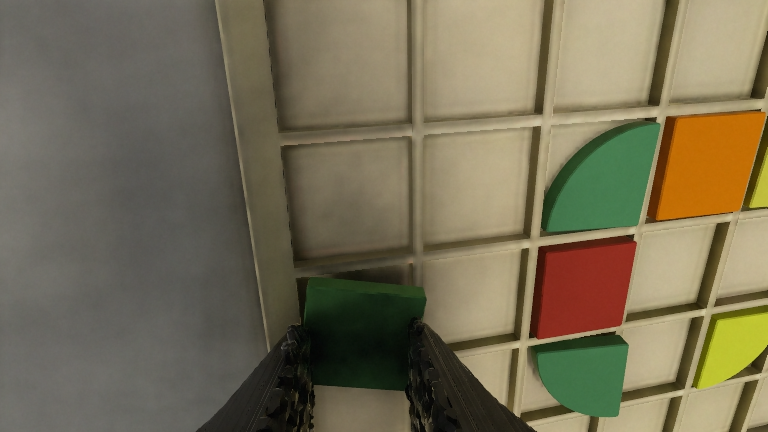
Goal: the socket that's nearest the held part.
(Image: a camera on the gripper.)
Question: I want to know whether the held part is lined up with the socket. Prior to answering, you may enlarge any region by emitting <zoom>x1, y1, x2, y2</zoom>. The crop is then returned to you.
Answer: <zoom>240, 220, 450, 430</zoom>
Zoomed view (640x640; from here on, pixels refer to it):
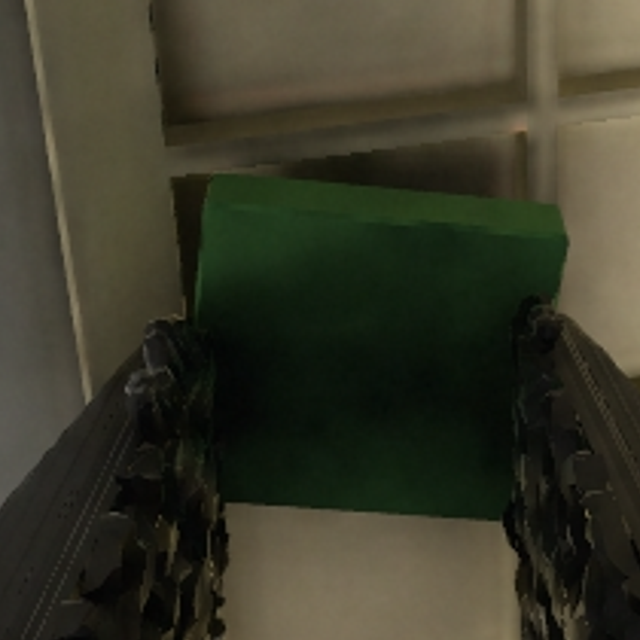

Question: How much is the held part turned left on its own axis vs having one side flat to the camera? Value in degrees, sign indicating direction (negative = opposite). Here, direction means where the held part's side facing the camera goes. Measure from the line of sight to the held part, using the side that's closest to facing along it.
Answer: -7

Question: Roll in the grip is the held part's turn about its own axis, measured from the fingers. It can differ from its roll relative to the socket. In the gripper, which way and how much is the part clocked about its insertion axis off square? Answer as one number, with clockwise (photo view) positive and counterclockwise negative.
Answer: 8°

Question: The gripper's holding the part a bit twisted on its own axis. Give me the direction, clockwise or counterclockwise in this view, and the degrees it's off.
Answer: Clockwise, 8°

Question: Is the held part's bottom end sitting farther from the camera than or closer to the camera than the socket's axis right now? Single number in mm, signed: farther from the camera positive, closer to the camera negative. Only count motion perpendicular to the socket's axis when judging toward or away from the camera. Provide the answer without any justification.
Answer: 0

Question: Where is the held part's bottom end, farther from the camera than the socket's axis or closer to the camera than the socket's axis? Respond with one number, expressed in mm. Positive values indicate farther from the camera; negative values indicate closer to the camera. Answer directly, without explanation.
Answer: 0

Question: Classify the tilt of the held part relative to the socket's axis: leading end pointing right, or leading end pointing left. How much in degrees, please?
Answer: 8 degrees right

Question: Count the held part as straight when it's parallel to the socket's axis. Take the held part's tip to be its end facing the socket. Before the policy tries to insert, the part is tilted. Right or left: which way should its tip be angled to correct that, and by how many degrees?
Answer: Left, 8 degrees

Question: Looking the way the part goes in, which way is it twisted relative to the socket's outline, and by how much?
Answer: Clockwise, 10°
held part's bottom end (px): (367, 334)
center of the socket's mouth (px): (361, 308)
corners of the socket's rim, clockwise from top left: (164, 174), (528, 129), (531, 424), (201, 478)
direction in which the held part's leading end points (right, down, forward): [-0.06, -0.34, 0.94]
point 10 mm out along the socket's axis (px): (380, 386)
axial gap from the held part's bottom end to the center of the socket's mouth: 3 mm
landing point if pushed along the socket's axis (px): (362, 311)
